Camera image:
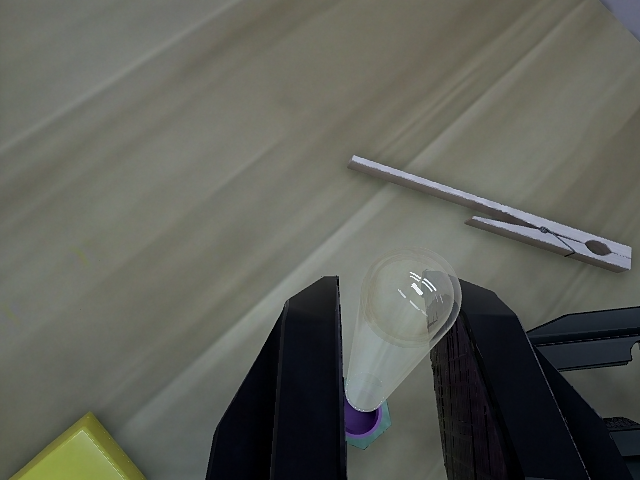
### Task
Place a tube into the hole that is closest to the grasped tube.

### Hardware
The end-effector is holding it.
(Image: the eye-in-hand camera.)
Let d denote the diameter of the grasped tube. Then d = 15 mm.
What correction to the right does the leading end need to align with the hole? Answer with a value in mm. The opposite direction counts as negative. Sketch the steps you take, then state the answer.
Leading end at [365, 391], hole at [356, 411]
Gap along the axis ≈ 3.2 mm
Pushed straight in, it lands at [365, 391]
Its miss has a component of 8.8 px to the right
Scale that way ≈ 2.68 px/mm
Offset = 8.8 / 2.68 = 3.3 mm
Answer: -3.3
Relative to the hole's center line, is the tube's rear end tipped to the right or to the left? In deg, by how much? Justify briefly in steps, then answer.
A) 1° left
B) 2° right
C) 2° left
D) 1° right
Leading end at [365, 391]
50 mm back along its center line: [372, 375]
If it were straight, that would be at [367, 385]
The difference has a component of 5.9 px to the right
At about 3.48 px/mm, that's 5.9 / 3.48 = 1.7 mm
Its rear end leans asin(1.7 / 50) = 2° that way, so its leading end points to the left
Answer: B
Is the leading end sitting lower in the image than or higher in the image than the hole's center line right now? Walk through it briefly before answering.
Leading end at [365, 391], hole at [356, 411]
Gap along the axis ≈ 3.2 mm
Pushed straight in, it lands at [365, 391]
Its miss has a component of 20.5 px toward the top of the picture
Scale that way ≈ 2.77 px/mm
Offset = 20.5 / 2.77 = 7.4 mm
Answer: higher
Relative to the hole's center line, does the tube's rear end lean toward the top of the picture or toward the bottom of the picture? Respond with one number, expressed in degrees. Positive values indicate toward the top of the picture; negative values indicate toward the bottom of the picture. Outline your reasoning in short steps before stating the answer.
Leading end at [365, 391]
50 mm back along its center line: [372, 375]
If it were straight, that would be at [367, 385]
The difference has a component of 10.5 px toward the top of the picture
At about 3.57 px/mm, that's 10.5 / 3.57 = 2.9 mm
Its rear end leans asin(2.9 / 50) = 3° that way, so its leading end points toward the bottom of the picture
Answer: 3
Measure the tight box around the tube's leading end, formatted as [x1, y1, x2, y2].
[345, 370, 385, 412]
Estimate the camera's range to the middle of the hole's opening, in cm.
22.5 cm
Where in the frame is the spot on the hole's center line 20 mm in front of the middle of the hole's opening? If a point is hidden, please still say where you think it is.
[356, 412]
